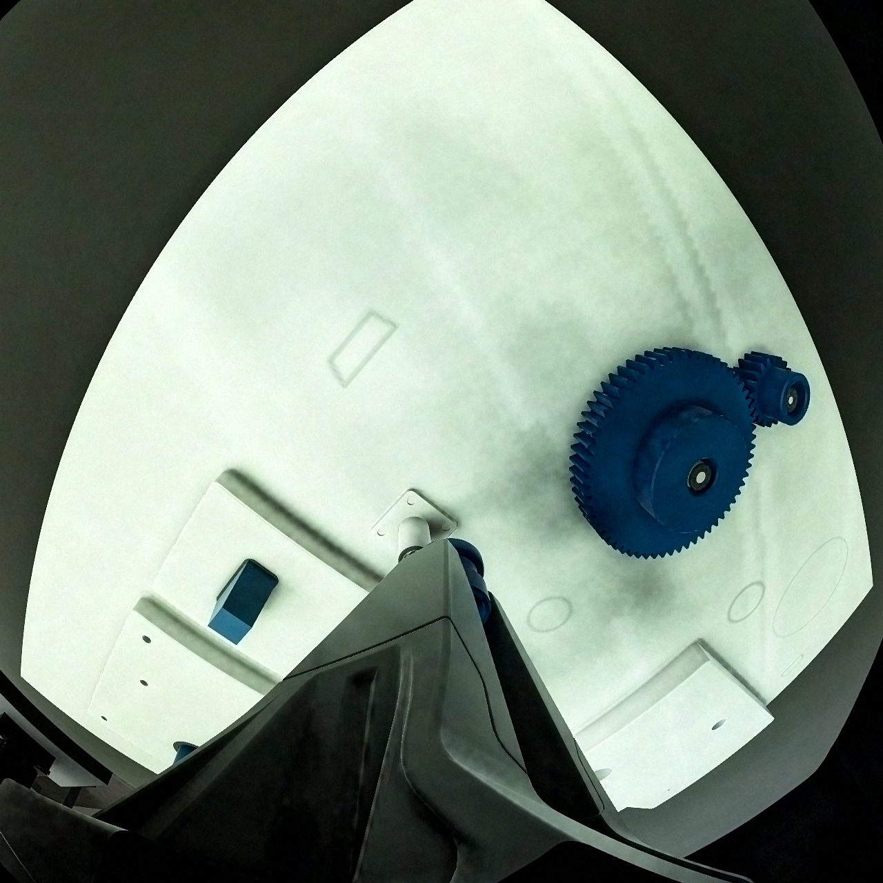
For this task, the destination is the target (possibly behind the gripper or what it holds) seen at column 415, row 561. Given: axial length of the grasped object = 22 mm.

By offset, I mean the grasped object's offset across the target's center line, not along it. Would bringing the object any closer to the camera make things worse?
Yes
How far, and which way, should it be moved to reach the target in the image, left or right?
7 mm left
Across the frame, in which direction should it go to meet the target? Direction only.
left
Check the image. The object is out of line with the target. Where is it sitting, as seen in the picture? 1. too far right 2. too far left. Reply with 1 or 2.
1
